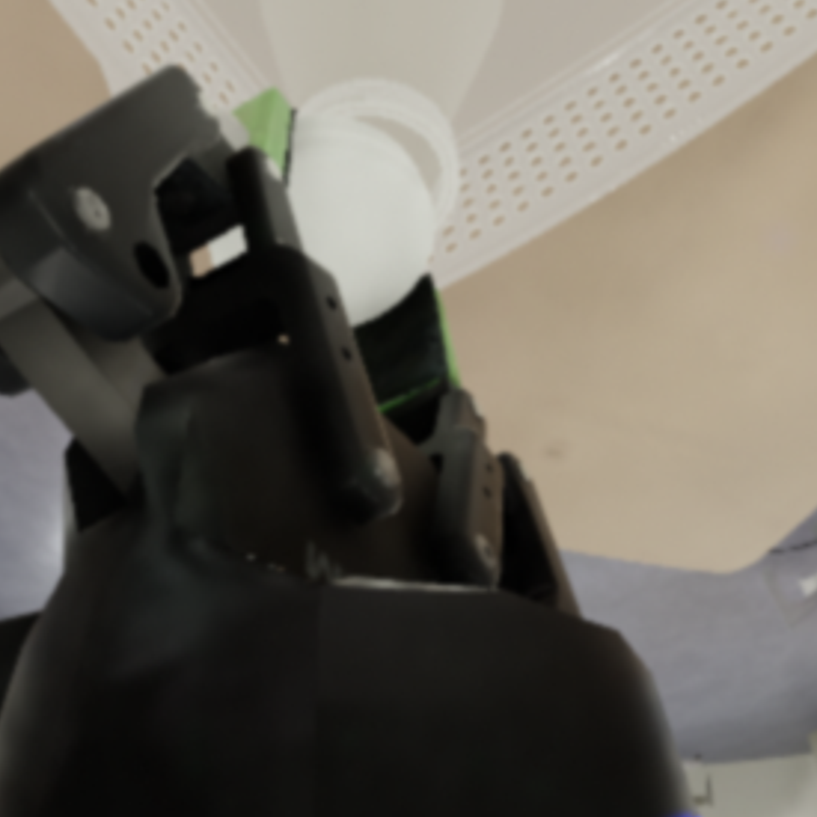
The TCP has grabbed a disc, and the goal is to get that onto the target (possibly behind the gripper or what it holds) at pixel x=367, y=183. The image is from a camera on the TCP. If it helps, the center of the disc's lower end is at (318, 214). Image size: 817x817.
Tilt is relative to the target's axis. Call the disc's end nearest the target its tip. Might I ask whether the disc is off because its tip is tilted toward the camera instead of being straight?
No

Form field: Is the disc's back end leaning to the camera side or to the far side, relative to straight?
The back end leans 7° to the camera side.

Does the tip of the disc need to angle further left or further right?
Further right

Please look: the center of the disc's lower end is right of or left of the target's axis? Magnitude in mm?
Left, 11.1 mm

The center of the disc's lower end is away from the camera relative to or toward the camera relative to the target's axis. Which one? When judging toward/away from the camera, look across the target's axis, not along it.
Away

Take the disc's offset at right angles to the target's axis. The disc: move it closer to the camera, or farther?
Closer

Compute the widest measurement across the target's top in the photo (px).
183 px

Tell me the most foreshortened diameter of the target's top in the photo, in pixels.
154 px

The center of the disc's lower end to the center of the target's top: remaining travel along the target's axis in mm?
8.2 mm

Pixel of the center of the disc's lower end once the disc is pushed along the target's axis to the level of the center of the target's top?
(321, 196)
